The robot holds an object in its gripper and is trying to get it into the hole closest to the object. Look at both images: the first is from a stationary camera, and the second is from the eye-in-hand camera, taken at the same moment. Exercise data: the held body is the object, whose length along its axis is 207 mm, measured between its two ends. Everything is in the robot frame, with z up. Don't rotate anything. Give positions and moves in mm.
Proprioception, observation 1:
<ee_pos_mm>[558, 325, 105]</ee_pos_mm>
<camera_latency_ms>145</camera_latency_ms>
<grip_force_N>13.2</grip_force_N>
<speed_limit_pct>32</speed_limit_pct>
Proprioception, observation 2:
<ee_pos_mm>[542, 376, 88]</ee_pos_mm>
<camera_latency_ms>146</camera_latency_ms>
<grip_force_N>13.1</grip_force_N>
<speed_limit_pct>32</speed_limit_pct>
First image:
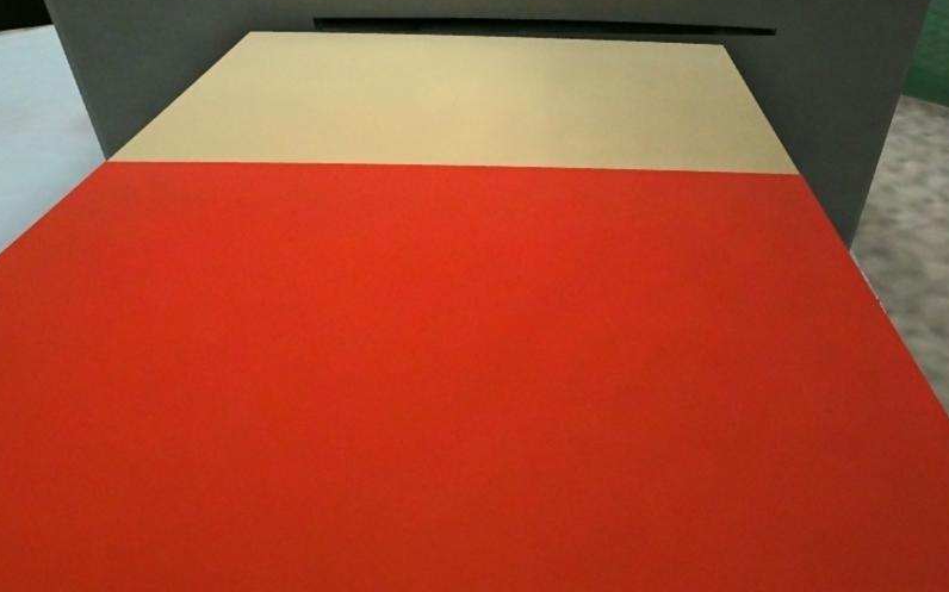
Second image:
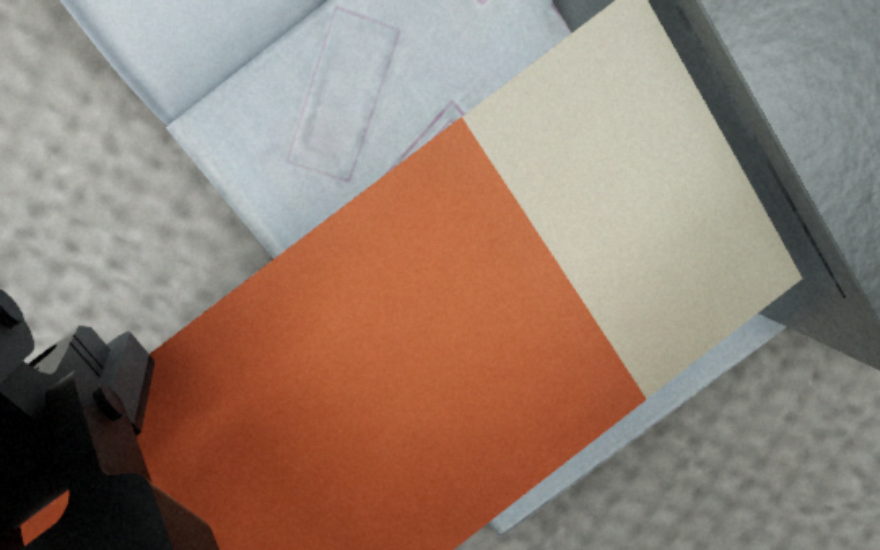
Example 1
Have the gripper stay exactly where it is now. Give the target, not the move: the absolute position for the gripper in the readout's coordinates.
[542, 376, 88]
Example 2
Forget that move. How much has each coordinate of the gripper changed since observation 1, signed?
[-16, 51, -17]
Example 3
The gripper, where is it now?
[542, 376, 88]
